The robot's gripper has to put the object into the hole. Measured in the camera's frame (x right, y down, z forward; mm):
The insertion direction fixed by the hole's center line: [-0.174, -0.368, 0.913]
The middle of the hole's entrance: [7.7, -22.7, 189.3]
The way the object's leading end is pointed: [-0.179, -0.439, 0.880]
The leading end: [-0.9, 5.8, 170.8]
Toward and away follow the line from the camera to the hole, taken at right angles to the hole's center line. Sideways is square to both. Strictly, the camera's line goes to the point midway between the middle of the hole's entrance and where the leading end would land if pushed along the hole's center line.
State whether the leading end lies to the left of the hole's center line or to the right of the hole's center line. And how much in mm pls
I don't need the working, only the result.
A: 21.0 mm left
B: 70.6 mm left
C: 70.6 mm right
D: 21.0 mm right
A

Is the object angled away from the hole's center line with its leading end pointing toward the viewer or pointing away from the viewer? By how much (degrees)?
Toward, 4°

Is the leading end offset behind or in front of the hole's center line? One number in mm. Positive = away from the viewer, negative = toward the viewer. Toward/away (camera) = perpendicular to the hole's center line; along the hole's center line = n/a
10.6
